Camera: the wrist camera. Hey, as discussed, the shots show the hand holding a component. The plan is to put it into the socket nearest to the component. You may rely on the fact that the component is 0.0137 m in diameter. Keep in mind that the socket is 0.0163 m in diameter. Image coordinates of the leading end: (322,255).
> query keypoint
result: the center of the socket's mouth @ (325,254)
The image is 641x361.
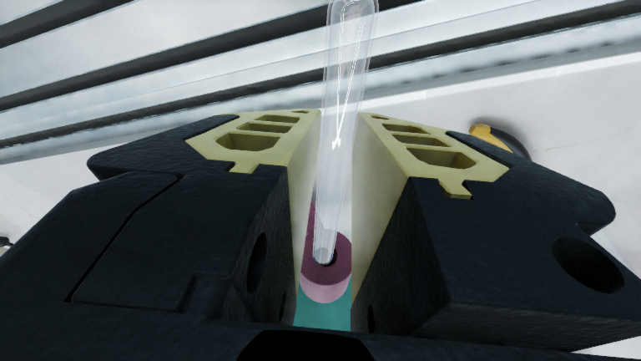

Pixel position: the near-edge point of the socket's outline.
(325,266)
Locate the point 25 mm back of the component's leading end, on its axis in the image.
(324,237)
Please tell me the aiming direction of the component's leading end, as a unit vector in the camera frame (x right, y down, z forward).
[-0.05, 0.67, 0.74]
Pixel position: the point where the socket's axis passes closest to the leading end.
(325,253)
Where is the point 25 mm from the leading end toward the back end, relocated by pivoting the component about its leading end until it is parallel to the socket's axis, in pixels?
(323,238)
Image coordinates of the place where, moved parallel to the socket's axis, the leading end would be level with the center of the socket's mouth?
(322,256)
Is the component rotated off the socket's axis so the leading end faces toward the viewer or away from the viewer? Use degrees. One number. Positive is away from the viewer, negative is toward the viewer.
-2
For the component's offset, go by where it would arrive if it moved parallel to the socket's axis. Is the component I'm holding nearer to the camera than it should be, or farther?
It's nearer than it should be.
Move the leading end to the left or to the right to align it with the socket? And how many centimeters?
Right, 0.22 cm
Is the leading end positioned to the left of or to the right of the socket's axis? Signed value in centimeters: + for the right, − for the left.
-0.22
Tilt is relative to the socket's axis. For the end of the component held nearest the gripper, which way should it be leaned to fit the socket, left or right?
left
